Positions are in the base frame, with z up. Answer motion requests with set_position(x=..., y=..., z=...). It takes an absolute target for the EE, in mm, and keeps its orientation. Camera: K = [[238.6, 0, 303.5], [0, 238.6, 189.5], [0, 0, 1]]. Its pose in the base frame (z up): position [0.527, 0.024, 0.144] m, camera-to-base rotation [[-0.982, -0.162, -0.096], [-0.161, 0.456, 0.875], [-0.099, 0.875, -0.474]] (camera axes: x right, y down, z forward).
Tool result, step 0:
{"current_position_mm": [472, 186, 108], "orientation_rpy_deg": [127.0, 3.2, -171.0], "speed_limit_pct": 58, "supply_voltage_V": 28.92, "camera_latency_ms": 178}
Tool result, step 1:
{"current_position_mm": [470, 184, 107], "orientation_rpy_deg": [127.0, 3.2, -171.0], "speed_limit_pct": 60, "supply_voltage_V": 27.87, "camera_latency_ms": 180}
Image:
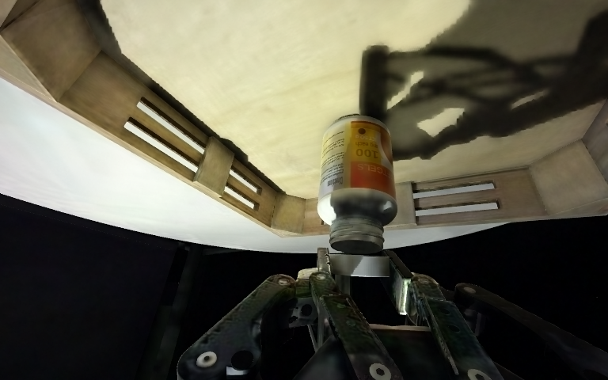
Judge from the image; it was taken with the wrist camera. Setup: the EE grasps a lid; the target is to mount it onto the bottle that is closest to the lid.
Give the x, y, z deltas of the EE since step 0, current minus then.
[-2, -2, -1]
